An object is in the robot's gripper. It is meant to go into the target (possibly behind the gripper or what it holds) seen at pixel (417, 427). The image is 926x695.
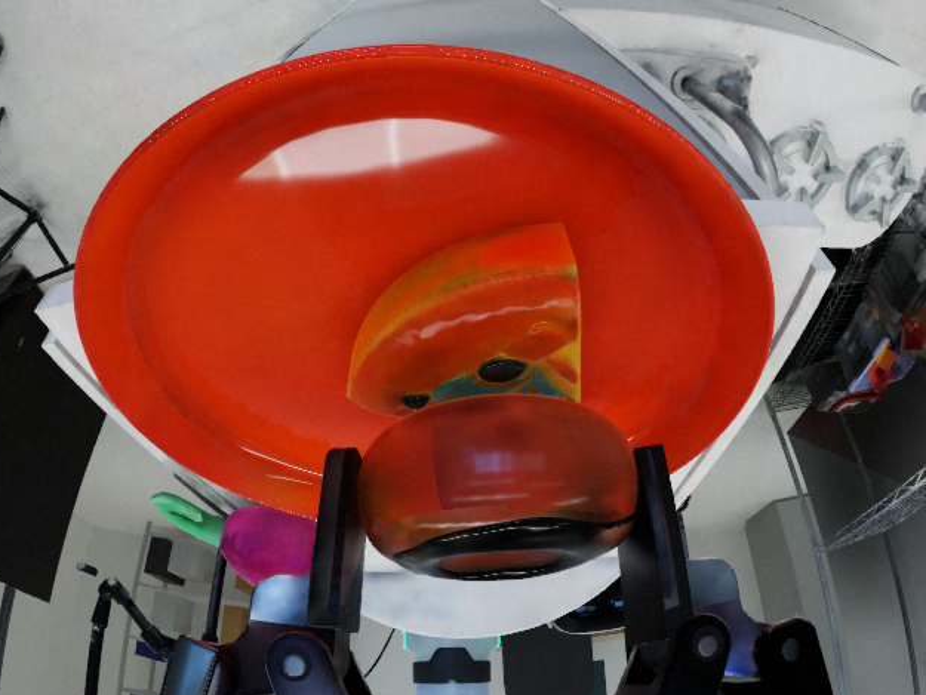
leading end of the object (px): [493, 452]
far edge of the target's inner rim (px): [432, 532]
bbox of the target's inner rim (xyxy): [83, 58, 763, 532]
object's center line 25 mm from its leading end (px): [498, 558]
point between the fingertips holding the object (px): [496, 446]
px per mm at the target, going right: 3.8
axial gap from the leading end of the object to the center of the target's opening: 12.4 mm
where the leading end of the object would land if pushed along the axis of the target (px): [490, 406]

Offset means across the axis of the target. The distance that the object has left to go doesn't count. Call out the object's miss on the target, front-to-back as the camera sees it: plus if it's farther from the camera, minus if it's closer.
-9.4 mm

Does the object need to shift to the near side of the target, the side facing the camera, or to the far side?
far

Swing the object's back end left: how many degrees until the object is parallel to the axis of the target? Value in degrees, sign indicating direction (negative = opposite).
0

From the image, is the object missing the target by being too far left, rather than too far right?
No

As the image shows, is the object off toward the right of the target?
Yes

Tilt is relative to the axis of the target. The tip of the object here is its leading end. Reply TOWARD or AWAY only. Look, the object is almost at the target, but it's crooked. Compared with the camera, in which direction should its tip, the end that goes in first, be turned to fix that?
AWAY

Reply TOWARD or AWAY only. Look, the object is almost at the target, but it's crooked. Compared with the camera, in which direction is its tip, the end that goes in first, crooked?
TOWARD
